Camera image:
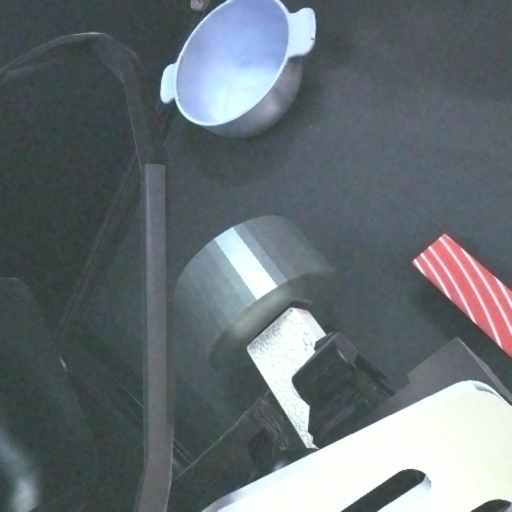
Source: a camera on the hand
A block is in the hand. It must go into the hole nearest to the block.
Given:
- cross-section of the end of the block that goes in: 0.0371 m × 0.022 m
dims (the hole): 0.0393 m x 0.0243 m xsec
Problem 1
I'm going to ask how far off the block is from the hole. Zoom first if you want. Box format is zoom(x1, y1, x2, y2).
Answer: zoom(220, 260, 360, 400)
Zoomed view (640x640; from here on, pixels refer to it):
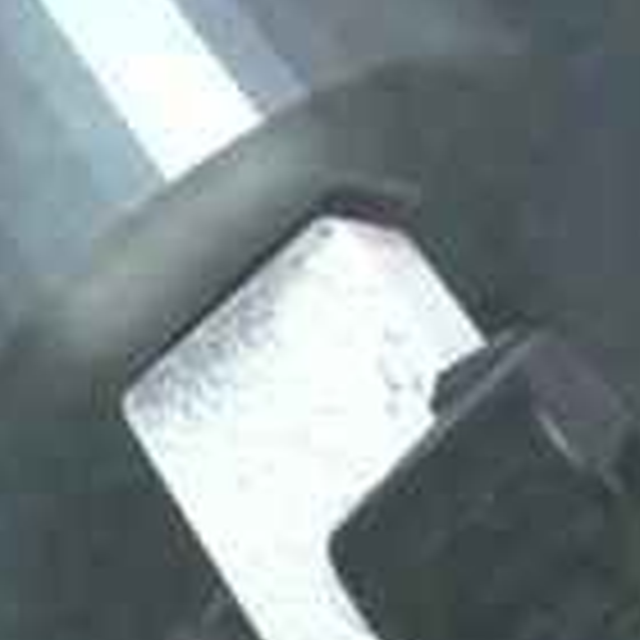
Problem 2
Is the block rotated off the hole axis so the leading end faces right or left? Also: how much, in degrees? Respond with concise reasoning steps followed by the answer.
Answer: Leading end at [258, 309]
20 mm back along its center line: [349, 442]
If it were straight, that would be at [351, 441]
The difference has a component of 2.2 px left
At about 8.38 px/mm, that's 2.2 / 8.38 = 0.3 mm
Its back end leans asin(0.3 / 20) = 1° that way, so its leading end points right
=> Right, 1 degree
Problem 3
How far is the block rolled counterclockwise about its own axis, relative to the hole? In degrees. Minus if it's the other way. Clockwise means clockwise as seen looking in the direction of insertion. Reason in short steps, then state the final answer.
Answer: Across its leading end, its midline runs from [158, 399] to [362, 215]
Matched to the hole, that would run from [159, 399] to [361, 215]
So it's rolled about 1° clockwise
=> -1
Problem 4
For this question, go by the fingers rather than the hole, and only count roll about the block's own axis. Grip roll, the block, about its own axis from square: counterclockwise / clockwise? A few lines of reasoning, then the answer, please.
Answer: Across its leading end, its midline runs from [158, 399] to [362, 215]
Square in the fingers, that would run from [162, 399] to [358, 215]
So it's rolled about 4° clockwise
=> Clockwise
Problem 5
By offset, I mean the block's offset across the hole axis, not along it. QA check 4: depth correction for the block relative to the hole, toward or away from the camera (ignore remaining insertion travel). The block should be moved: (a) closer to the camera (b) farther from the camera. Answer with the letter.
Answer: b
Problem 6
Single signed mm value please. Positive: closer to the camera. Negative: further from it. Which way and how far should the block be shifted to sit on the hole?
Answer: -5.9
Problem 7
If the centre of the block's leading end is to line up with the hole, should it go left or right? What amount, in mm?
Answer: Right, 2.2 mm
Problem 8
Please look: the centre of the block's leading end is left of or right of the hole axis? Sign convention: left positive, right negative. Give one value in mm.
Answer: +2.2
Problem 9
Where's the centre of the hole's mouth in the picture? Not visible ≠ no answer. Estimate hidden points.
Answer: [267, 292]
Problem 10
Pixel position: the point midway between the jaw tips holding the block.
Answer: [382, 482]
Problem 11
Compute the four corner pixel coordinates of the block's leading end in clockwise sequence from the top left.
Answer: [112, 398], [324, 207], [397, 223], [199, 399]
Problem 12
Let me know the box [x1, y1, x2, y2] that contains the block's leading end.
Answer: [112, 207, 397, 399]
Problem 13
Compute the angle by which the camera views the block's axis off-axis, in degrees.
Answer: 72 degrees
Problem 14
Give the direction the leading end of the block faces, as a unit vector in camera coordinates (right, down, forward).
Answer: [-0.52, -0.70, 0.49]
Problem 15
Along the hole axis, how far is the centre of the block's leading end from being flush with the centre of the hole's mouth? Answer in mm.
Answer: 3.1 mm
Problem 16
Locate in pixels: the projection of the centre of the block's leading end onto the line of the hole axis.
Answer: [280, 311]
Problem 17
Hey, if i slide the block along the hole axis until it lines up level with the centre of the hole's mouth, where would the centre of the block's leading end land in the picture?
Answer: [244, 290]
